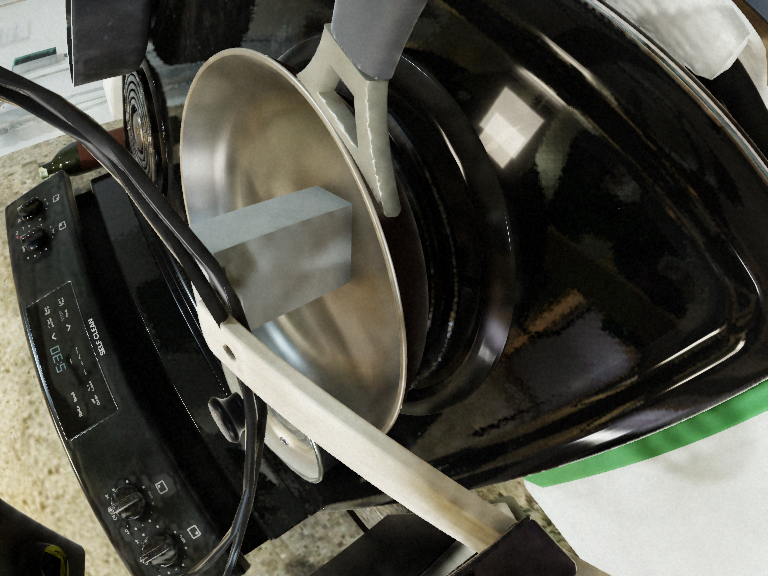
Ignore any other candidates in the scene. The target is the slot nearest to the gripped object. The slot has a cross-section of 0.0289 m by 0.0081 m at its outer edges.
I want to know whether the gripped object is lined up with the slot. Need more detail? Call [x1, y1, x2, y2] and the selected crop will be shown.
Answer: [160, 210, 450, 500]
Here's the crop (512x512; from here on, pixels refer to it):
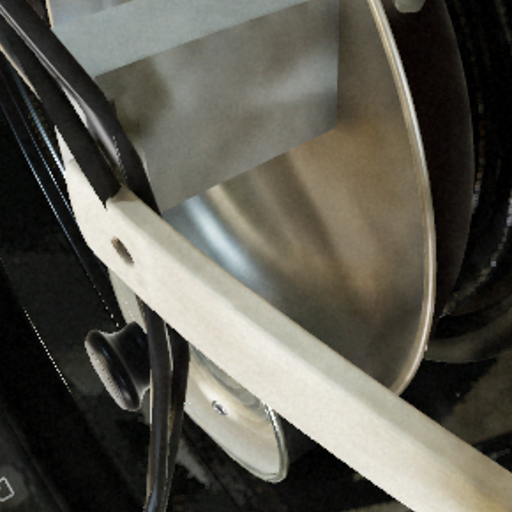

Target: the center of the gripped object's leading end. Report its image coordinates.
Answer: x=79, y=193

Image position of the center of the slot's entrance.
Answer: x=127, y=149

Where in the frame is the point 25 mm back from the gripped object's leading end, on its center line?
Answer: x=144, y=253

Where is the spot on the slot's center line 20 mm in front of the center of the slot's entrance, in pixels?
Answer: x=169, y=194

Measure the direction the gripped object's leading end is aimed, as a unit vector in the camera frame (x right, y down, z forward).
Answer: [-0.79, -0.45, 0.41]

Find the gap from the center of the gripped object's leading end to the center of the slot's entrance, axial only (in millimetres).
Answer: 1

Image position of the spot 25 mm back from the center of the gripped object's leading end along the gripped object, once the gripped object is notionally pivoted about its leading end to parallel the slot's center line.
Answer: x=128, y=256

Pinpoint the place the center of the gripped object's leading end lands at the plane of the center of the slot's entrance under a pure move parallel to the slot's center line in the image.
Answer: x=76, y=190

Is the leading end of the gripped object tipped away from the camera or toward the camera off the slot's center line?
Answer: toward

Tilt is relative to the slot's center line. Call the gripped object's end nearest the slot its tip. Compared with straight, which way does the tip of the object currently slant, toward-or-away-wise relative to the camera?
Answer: Toward the camera

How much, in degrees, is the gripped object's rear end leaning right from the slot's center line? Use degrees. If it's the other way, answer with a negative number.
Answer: +6

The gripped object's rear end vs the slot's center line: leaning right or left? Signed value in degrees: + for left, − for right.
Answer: -6
